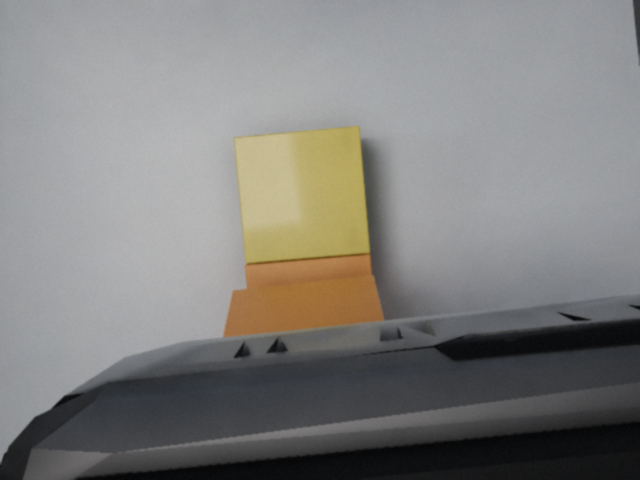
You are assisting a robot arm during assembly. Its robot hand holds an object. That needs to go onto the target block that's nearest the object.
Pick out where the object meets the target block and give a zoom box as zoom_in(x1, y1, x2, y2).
zoom_in(140, 190, 430, 480)
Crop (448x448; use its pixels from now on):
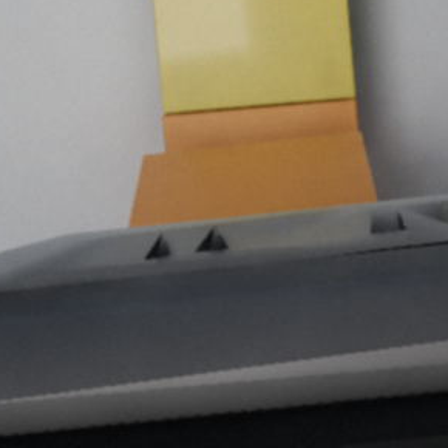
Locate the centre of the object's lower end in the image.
(263, 240)
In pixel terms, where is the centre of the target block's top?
(267, 204)
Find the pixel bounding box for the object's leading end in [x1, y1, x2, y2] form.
[142, 130, 378, 343]
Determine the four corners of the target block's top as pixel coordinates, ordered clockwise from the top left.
(160, 114), (356, 98), (373, 293), (178, 309)
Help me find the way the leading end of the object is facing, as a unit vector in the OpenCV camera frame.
[-0.02, -0.33, 0.94]
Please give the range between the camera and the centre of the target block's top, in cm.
24.2 cm
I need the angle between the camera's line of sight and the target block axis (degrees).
9.7°
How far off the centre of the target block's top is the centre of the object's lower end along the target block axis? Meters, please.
Can't tell exactly from nearly end-on: about 0.0140 to 0.0390 m. A look from the side would settle it.
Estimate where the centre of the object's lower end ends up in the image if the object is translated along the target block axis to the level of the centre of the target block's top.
(268, 219)
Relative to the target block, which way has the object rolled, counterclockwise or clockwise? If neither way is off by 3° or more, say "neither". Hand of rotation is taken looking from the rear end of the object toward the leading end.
neither
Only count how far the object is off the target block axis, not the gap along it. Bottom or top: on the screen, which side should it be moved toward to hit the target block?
top
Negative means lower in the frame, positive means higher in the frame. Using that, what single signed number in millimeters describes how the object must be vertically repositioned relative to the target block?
+3.1 mm
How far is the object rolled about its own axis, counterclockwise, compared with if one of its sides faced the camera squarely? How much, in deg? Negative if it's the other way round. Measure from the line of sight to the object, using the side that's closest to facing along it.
5.1
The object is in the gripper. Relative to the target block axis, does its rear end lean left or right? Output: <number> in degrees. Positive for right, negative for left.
3.3
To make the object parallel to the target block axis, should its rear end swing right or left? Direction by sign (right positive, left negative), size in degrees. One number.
-3.3
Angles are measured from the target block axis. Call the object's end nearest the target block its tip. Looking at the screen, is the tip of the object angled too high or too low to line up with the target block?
Too high
